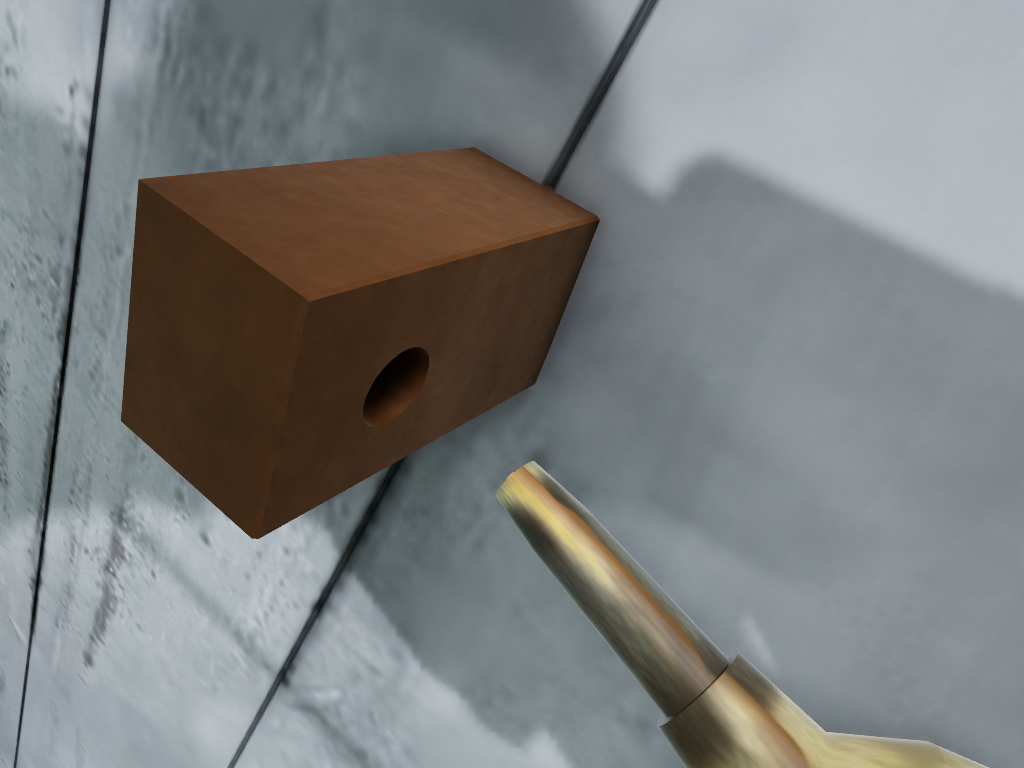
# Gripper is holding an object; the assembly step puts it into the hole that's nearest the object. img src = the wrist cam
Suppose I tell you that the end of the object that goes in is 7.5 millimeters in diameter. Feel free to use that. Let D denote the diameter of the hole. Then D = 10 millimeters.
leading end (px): (511, 473)
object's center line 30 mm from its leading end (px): (706, 702)
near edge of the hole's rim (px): (378, 374)
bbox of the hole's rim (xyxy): [363, 347, 429, 426]
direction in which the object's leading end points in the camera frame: [-0.64, -0.71, 0.31]
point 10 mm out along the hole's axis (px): (468, 439)
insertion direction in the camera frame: [-0.78, -0.53, 0.34]
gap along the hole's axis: 14 mm
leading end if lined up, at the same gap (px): (496, 459)
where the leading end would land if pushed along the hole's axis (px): (418, 405)

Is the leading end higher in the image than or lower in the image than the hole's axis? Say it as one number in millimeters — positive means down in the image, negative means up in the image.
0

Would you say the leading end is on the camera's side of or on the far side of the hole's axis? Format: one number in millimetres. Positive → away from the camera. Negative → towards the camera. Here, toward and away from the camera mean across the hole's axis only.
7

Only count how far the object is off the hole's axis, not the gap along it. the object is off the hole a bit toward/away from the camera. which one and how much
away, 7 mm

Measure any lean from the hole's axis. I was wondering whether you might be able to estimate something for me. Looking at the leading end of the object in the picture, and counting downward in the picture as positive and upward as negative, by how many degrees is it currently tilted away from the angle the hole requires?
-13°
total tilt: 13°
